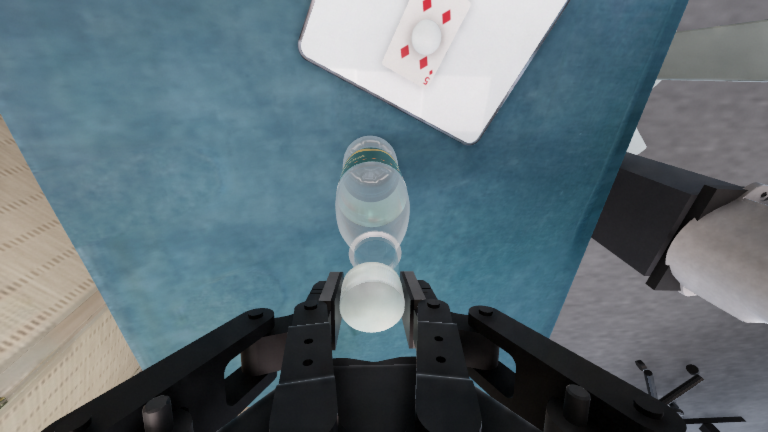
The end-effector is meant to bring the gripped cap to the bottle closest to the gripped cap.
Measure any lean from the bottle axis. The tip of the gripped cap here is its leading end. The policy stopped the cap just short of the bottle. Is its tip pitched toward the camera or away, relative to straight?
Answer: Its tip is pitched away from the camera.
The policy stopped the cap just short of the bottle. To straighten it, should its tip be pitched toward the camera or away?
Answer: Its tip should be pitched toward the camera.
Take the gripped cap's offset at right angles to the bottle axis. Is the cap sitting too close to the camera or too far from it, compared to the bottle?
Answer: Too far
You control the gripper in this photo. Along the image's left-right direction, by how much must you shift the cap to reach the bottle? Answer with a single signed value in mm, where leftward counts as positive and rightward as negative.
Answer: -2.6 mm
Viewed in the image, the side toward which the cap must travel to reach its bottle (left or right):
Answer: Right
